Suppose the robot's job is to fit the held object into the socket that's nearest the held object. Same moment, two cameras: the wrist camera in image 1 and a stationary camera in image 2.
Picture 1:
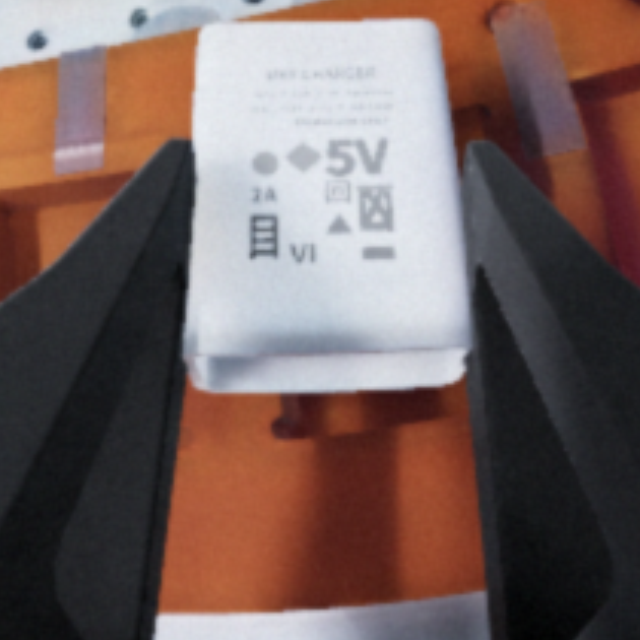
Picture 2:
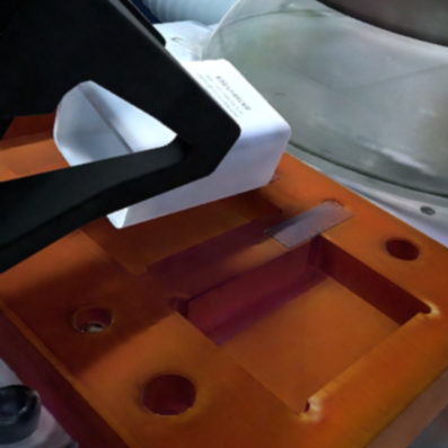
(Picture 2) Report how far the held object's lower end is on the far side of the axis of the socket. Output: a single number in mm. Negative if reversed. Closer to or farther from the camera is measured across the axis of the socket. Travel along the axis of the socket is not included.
8.9

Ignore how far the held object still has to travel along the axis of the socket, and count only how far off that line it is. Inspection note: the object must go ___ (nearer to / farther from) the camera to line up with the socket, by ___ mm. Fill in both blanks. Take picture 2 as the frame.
Nearer to, 8.9 mm

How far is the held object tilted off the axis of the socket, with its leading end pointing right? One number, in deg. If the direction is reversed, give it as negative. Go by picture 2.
-10

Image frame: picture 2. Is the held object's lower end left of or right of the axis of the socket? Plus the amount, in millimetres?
Left, 1.2 mm

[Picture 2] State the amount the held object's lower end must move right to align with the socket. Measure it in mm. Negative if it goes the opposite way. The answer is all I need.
1.2

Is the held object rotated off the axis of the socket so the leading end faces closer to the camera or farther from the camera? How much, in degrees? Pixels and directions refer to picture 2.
Farther, 11°

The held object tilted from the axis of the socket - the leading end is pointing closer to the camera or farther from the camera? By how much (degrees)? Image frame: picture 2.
Farther, 11°

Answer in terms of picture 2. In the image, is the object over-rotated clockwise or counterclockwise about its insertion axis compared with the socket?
clockwise

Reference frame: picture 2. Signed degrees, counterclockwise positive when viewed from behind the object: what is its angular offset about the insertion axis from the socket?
-4
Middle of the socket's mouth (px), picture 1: (386, 268)
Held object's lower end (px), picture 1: (321, 236)
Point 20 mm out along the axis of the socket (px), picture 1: (358, 227)
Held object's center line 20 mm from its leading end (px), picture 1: (324, 181)
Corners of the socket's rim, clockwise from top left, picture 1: (248, 149), (486, 100), (548, 399), (272, 443)
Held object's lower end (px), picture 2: (167, 166)
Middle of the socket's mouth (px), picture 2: (169, 204)
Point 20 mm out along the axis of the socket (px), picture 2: (174, 136)
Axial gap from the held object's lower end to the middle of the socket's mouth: 6.2 mm
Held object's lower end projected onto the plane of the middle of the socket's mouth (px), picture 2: (165, 186)
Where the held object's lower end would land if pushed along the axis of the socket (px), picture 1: (331, 248)

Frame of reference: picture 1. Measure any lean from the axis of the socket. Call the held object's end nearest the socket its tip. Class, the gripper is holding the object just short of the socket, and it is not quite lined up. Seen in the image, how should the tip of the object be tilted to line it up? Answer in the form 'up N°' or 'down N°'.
up 2°

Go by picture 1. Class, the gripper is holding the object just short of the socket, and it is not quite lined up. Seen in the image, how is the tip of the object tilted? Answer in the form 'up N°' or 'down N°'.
down 2°

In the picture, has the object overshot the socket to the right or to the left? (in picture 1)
It has overshot to the left.

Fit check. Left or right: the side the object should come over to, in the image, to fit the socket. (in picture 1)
Right
